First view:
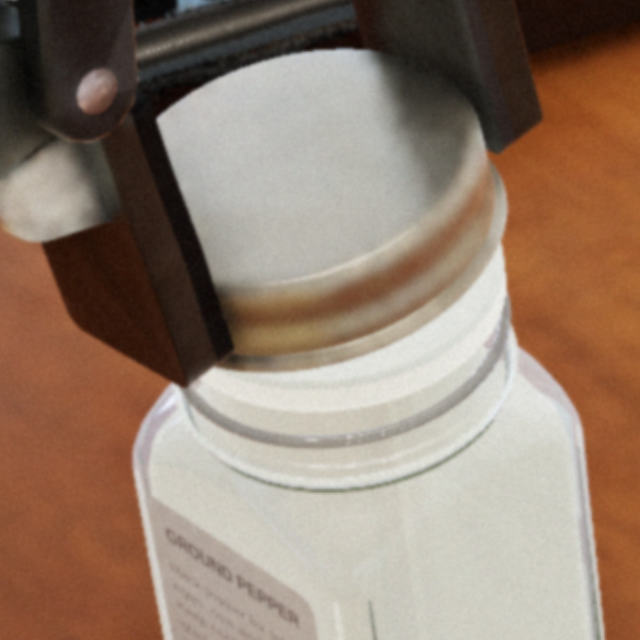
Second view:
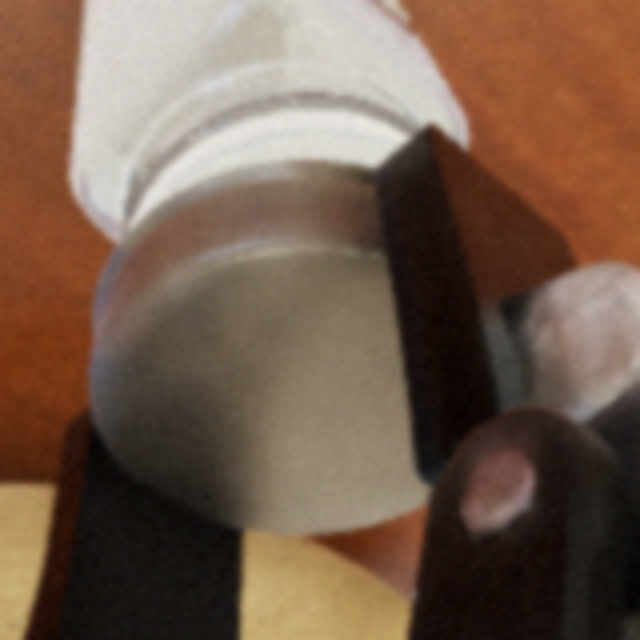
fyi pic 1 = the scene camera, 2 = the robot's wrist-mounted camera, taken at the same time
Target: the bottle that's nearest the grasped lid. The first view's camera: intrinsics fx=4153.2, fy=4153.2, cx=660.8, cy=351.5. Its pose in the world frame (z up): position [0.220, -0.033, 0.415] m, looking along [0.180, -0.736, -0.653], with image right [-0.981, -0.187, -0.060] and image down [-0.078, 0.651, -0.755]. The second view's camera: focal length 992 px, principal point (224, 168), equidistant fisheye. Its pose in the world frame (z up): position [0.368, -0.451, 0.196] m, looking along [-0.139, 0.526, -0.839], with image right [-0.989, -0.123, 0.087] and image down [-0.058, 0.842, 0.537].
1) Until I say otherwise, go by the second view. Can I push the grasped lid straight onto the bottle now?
No. Tilt the grasped lid's tail end 7° right, pivoting on its leading end. Move the grasped lid 1.3 mm right and 1.6 mm towards the camera. Then push it straight on.
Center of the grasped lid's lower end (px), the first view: (316, 243)
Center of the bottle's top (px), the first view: (331, 267)
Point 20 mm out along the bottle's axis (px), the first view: (311, 130)
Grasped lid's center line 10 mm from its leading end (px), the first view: (295, 176)
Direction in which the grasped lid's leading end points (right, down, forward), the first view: [0.18, 0.74, 0.65]
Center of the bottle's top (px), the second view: (303, 288)
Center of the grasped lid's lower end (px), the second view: (301, 331)
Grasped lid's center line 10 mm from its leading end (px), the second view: (304, 399)
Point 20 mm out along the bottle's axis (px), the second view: (335, 421)
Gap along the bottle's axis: 5.0 mm
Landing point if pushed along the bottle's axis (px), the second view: (294, 301)
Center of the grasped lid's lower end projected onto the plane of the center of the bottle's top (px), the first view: (321, 277)
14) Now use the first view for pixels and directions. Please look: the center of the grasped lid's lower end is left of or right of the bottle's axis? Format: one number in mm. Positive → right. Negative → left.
-1.3
